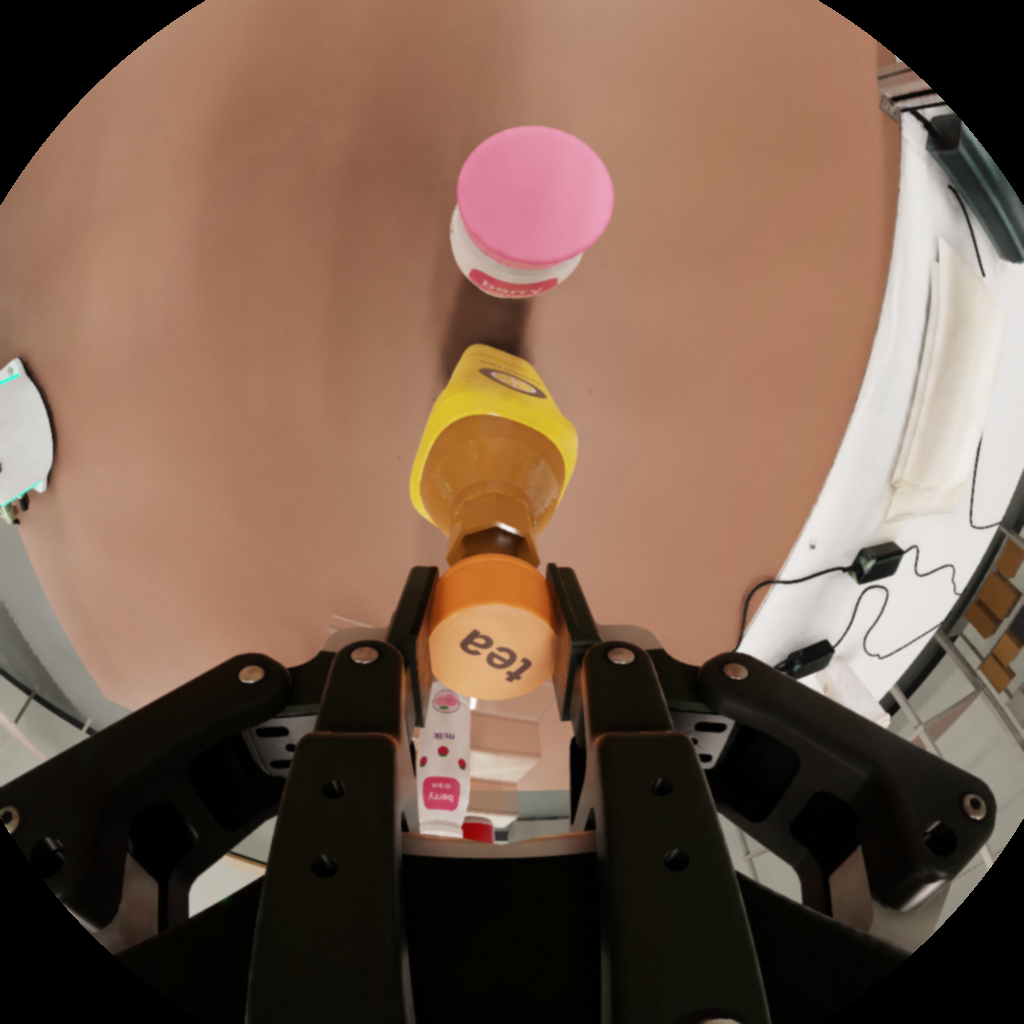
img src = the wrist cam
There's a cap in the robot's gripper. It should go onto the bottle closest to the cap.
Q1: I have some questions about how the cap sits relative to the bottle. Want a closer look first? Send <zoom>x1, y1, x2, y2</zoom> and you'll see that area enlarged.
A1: <zoom>370, 460, 600, 690</zoom>
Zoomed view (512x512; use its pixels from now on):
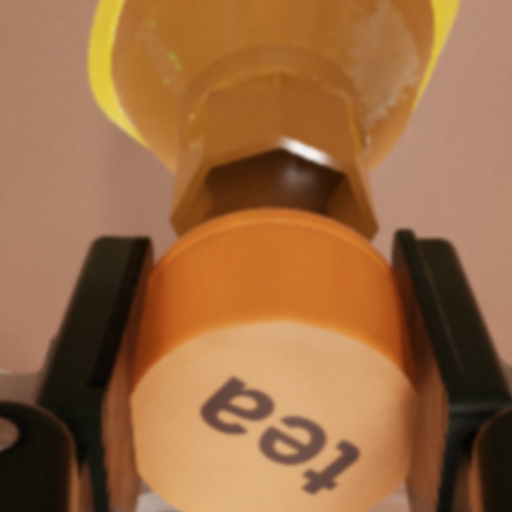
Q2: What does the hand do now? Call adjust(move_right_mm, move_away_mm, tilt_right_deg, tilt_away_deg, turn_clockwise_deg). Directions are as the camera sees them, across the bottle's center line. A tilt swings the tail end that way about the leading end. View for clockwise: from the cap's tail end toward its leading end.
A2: adjust(0.6, -5.8, 0, 5, 0)
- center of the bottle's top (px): [275, 226]
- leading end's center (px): [272, 317]
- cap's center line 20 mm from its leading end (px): [274, 435]
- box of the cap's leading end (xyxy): [140, 204, 403, 412]
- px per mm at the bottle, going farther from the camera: 6.5
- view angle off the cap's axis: 37°
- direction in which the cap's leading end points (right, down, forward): [-0.05, -0.41, 0.91]
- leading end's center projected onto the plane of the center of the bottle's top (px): [271, 262]
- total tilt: 5°
